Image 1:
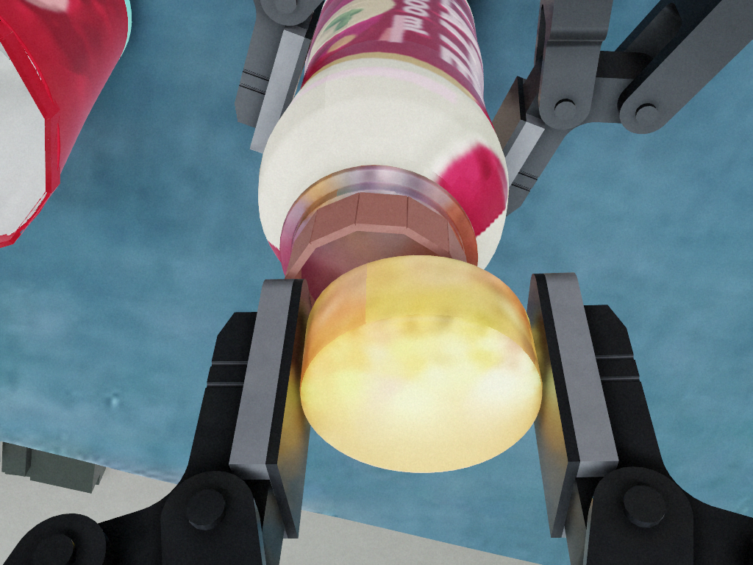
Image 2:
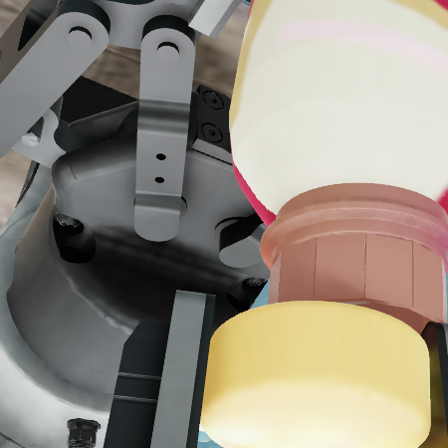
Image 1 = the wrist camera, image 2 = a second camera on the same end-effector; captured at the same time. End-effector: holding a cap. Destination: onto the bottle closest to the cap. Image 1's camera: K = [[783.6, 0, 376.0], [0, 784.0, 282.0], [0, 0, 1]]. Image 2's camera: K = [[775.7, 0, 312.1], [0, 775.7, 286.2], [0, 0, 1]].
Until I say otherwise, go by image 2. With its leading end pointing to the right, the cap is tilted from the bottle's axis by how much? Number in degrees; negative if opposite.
-1
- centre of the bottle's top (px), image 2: (356, 334)
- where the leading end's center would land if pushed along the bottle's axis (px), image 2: (322, 323)
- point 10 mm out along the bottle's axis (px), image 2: (354, 386)
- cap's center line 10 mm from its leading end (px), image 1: (417, 377)
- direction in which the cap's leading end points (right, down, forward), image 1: [0.03, -0.64, 0.77]
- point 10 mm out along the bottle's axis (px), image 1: (373, 339)
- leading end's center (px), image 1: (416, 335)
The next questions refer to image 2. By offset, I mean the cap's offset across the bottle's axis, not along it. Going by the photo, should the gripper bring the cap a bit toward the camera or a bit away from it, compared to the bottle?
A bit away from the camera, 5 mm.
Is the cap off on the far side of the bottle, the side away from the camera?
No
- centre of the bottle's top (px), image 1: (375, 305)
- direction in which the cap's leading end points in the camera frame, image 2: [0.04, -0.86, 0.51]
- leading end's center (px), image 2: (320, 346)
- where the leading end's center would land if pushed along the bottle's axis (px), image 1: (416, 320)
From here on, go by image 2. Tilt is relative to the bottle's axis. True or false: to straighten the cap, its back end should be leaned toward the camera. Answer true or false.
false
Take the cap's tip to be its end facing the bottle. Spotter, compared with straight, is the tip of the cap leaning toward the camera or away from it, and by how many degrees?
Away from the camera, 7°
